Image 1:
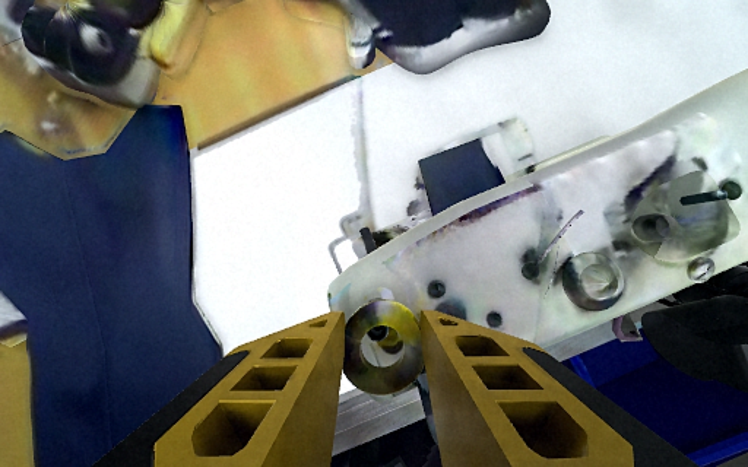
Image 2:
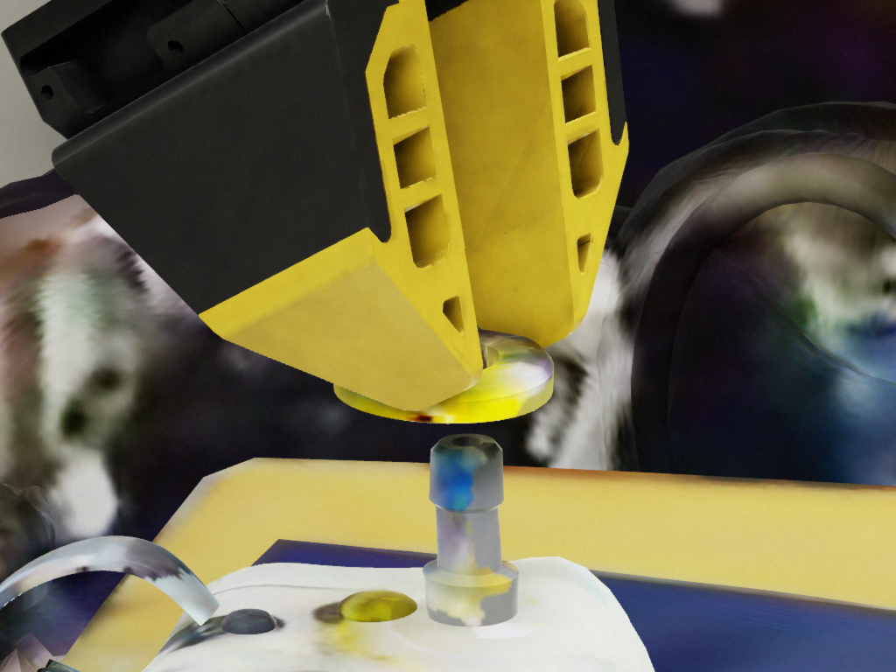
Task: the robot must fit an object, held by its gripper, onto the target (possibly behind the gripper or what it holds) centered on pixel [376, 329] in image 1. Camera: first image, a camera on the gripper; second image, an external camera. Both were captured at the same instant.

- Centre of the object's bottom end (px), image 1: [381, 343]
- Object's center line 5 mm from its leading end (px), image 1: [381, 348]
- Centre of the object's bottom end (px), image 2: [445, 389]
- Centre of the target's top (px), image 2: [466, 441]
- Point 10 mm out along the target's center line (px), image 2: [466, 384]
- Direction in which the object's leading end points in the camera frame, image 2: [-0.02, 0.96, 0.29]
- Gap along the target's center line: 9.3 mm
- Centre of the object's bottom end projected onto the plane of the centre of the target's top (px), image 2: [446, 442]
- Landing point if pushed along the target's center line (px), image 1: [381, 335]

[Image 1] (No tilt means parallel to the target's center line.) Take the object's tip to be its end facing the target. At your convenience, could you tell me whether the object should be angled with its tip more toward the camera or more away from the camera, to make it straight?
Toward

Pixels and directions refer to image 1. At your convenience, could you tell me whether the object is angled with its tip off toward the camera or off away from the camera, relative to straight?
Away

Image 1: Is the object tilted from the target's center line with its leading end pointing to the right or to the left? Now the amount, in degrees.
0°

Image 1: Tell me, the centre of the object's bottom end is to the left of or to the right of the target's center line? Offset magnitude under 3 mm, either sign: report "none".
none

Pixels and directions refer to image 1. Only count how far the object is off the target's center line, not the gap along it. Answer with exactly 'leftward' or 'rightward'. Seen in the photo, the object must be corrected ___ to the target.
leftward

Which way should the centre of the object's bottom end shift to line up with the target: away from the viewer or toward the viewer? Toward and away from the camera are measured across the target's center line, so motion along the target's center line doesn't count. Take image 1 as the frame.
Toward

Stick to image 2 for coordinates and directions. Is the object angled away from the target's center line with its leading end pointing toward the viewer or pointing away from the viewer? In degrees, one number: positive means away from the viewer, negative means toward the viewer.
1
